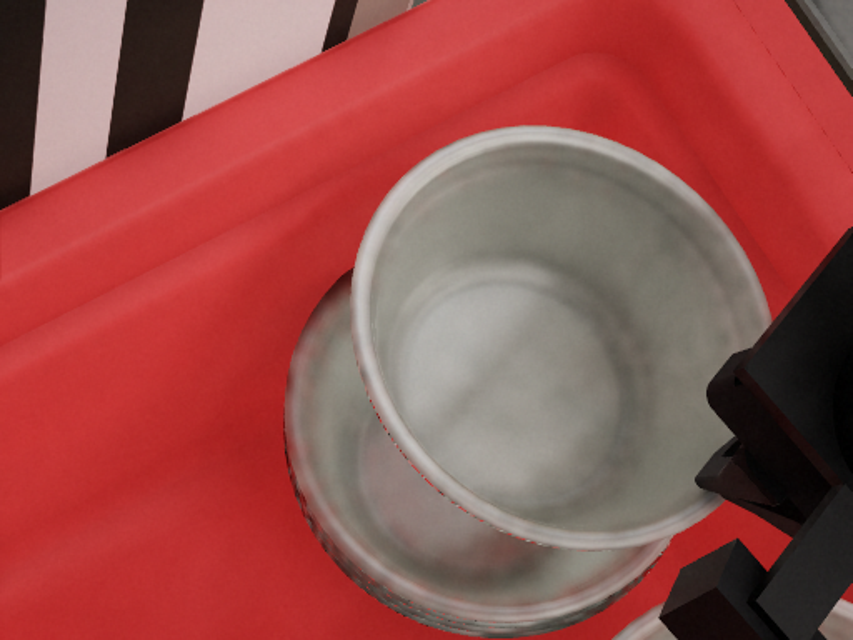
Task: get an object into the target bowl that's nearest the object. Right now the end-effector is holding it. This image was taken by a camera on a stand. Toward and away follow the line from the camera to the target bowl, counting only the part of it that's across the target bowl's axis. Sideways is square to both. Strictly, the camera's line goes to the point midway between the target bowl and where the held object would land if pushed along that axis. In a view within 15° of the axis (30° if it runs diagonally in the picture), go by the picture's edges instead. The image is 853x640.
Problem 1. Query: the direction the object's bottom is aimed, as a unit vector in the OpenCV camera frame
[-0.31, 0.37, 0.87]
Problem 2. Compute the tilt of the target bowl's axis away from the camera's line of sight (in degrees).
22.4 degrees
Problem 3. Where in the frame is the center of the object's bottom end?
x=512, y=391
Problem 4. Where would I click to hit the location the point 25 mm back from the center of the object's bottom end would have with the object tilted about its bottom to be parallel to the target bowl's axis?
x=525, y=364
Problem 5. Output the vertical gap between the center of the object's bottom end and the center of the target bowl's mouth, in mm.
27.6 mm
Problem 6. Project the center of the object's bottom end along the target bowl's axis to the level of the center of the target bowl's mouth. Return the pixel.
x=498, y=418
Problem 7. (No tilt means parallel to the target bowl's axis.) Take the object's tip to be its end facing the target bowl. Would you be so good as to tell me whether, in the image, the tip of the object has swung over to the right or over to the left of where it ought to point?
It has swung 8.1° over to the left.
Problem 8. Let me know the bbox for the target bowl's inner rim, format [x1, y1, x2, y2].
[301, 238, 683, 605]
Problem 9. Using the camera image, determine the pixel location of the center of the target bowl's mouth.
x=495, y=417
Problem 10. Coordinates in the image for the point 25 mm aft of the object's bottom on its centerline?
x=537, y=364
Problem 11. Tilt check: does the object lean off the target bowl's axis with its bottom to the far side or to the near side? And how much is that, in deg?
near side, 5.0 degrees
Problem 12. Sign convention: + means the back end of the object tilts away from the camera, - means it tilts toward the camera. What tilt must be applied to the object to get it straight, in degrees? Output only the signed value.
-5.0
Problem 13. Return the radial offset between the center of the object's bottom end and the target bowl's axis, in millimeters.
1.1 mm
